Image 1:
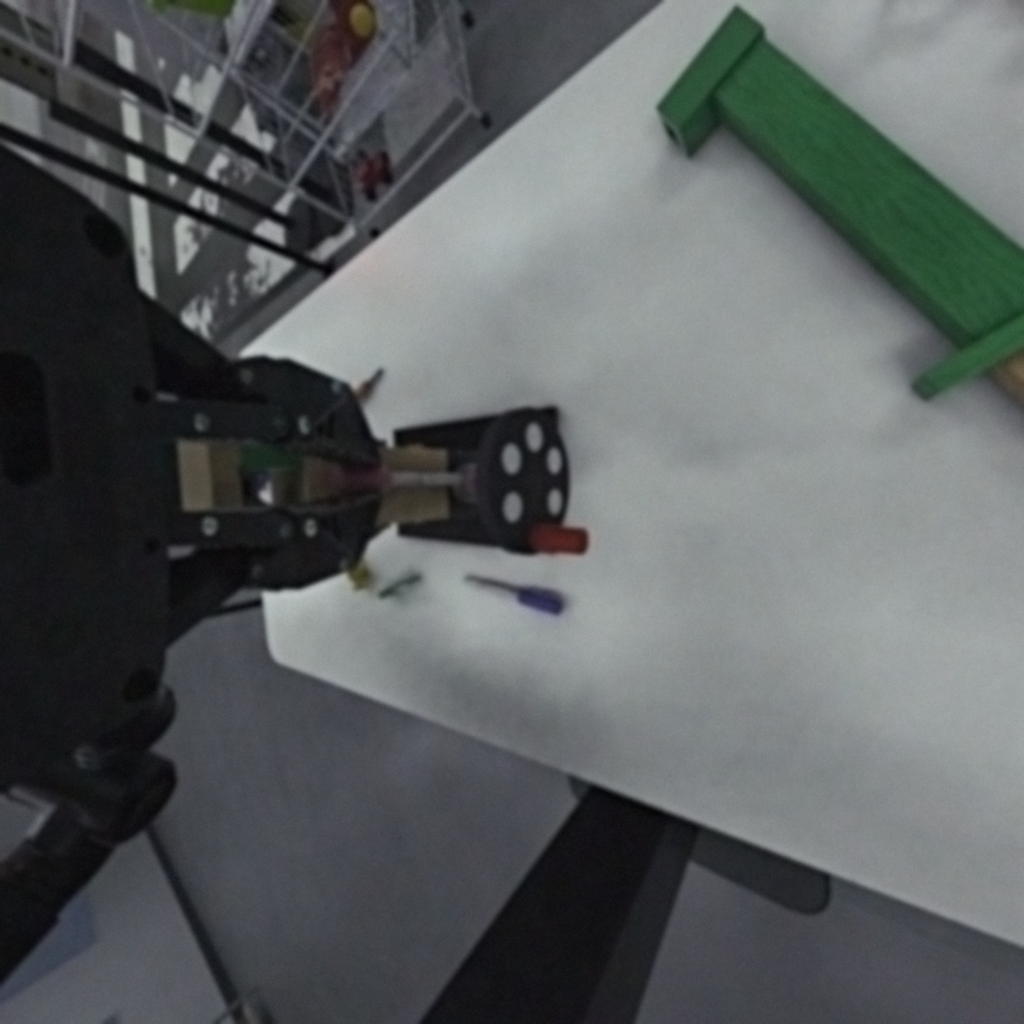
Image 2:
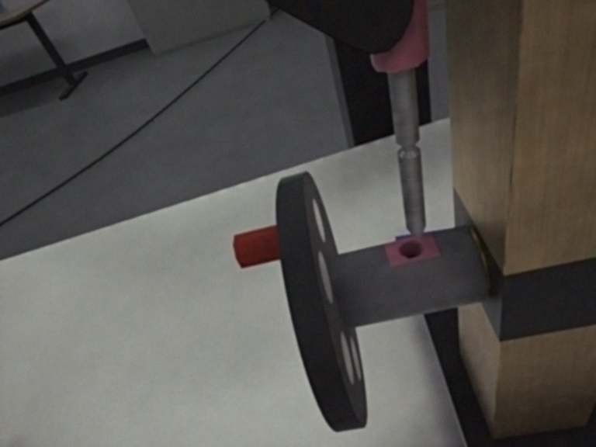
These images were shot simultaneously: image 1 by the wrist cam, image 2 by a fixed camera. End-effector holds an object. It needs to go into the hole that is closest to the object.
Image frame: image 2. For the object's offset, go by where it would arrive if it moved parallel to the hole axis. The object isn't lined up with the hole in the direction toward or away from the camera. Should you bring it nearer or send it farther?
Farther

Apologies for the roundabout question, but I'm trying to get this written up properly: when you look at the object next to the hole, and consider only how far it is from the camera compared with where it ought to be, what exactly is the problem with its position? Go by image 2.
It's too close to the camera

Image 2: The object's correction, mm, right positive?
-2.4 mm

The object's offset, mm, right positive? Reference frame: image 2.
2.4 mm

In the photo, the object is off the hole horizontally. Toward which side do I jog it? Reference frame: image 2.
The left side
